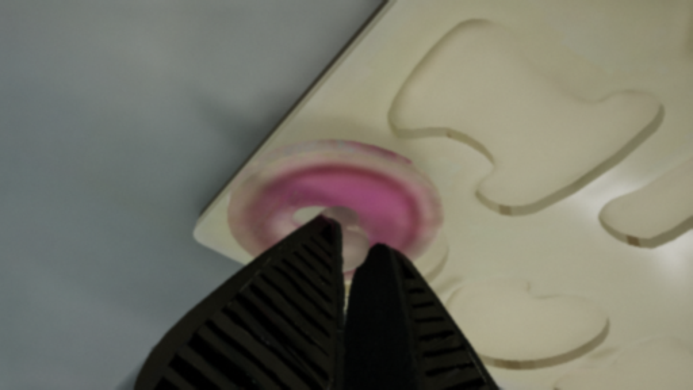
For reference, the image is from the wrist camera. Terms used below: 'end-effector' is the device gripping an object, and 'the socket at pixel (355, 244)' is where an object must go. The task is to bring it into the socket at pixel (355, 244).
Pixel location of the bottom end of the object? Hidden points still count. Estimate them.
[335, 214]
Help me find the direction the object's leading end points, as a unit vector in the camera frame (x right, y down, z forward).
[-0.09, -0.74, 0.66]
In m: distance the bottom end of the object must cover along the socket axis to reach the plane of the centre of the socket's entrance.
0.0084 m
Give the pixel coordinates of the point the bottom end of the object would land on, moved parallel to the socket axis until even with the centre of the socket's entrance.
[339, 185]
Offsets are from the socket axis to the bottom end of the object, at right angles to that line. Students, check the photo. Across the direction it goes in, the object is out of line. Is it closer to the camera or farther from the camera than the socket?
Closer
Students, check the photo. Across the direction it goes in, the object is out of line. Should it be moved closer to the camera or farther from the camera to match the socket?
Farther
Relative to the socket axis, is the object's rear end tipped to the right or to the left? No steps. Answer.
Right
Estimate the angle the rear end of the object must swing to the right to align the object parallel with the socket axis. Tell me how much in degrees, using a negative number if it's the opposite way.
-10
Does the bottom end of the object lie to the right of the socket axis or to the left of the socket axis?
Left
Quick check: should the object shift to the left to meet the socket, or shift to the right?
It should shift to the right.
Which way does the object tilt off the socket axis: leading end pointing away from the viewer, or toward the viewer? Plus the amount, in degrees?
Toward, 1°
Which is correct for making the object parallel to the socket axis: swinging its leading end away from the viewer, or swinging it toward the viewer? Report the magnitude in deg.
Away, 1°
